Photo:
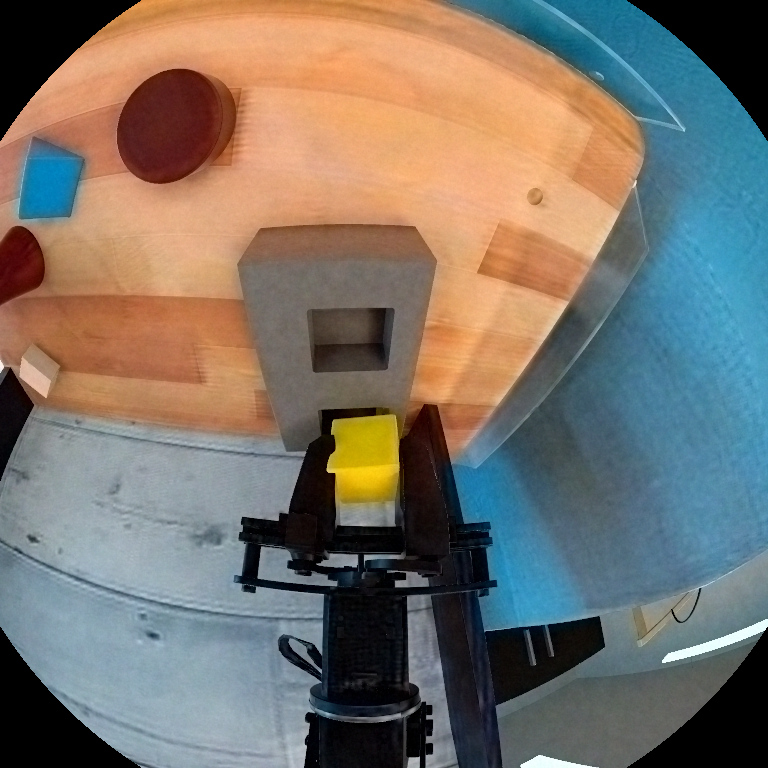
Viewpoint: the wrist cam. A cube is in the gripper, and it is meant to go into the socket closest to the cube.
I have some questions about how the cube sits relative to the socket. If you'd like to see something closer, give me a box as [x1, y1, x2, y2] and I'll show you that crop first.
[280, 350, 450, 520]
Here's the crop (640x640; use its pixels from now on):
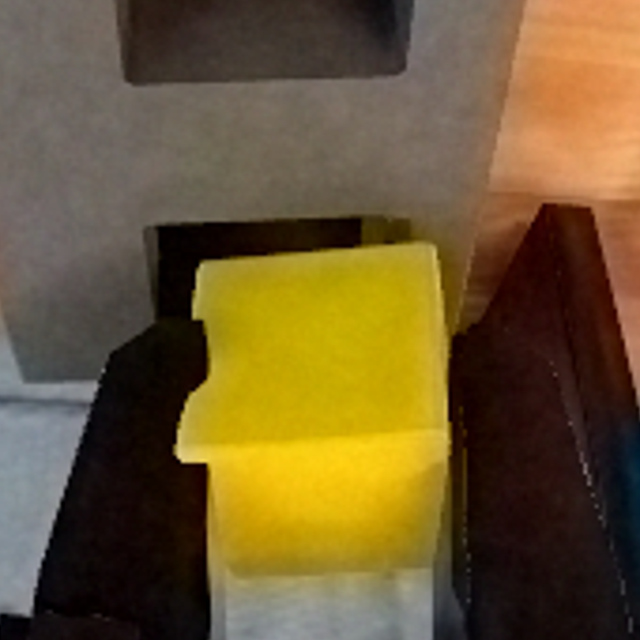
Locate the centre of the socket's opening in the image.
(265,291)
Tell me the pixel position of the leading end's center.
(331,325)
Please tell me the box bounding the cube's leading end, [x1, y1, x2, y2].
[196, 236, 452, 400]
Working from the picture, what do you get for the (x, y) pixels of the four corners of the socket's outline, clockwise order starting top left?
(141,224), (388,214), (372,346), (160,357)
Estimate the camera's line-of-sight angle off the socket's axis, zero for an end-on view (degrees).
55°
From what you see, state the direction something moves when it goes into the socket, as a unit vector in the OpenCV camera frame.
[-0.12, -0.73, 0.67]
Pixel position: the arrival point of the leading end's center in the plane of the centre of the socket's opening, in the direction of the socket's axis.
(327,289)
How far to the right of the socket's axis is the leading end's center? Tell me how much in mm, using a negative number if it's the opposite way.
7.9
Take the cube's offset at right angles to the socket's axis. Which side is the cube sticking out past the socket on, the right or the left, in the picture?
right
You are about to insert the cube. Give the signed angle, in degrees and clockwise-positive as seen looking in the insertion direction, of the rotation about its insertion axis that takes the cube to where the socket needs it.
+10°
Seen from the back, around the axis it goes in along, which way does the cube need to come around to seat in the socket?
Clockwise
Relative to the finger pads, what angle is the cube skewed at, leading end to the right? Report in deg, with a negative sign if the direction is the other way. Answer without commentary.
0
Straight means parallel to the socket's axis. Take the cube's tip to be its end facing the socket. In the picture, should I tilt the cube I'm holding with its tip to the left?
Yes
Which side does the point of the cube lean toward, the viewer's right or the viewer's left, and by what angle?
The viewer's right, 6°
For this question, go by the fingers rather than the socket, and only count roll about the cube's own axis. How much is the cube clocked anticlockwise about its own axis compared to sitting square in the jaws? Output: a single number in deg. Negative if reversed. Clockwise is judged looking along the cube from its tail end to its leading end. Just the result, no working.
9
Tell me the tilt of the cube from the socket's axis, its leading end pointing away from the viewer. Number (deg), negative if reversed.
7
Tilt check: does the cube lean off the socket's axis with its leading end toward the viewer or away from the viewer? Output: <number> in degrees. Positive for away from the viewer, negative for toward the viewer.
7
